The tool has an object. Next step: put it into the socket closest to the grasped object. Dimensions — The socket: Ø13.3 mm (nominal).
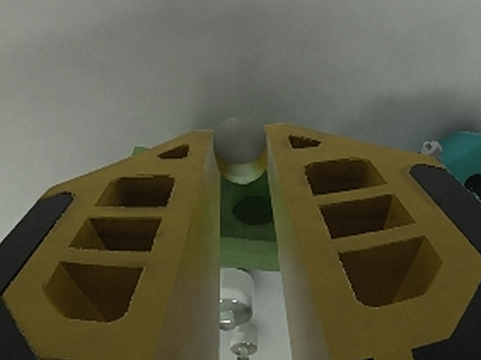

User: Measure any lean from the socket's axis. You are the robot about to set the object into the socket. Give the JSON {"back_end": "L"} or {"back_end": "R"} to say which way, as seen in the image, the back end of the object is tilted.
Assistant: {"back_end": "L"}

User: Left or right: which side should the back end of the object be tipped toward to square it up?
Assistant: Right

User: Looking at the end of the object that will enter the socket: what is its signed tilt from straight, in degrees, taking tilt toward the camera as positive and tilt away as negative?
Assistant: -2°

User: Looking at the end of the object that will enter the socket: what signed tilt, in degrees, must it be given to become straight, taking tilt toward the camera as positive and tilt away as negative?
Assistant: 2°

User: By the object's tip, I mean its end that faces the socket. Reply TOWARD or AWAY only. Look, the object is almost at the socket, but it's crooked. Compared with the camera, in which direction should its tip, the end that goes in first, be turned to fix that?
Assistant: TOWARD

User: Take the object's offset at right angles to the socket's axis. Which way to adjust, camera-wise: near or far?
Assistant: Near.

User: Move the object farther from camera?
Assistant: No

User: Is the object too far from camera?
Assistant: Yes

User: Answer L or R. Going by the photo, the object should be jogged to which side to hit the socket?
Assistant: R

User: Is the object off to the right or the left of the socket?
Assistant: It's off to the left.

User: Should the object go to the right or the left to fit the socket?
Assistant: It should go to the right.
